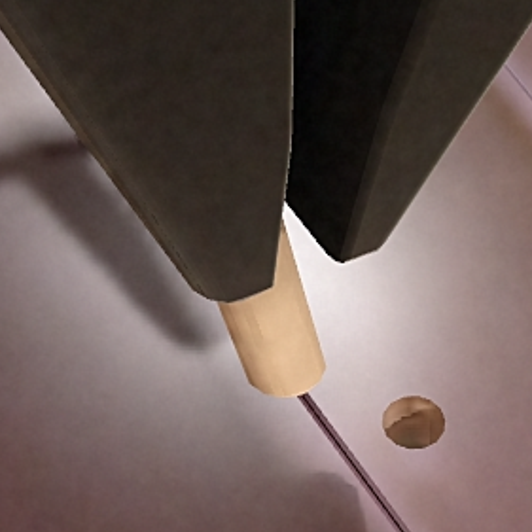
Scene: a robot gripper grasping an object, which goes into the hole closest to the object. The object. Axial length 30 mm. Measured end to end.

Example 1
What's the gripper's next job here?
Swing the object's top 5 degrees to the right and 14 degrees nearer to the camera, pivoting on its bottom. Shift the object 9.2 mm to the right. Then guide it straight in.

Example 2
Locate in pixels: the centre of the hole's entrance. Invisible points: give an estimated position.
(414, 422)

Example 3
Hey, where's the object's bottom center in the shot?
(288, 375)

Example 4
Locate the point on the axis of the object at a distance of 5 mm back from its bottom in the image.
(272, 328)

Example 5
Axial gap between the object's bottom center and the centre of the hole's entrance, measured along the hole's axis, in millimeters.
9.6 mm

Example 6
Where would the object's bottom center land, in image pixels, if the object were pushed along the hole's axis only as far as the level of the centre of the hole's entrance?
(301, 429)

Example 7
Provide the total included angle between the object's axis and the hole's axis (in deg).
15
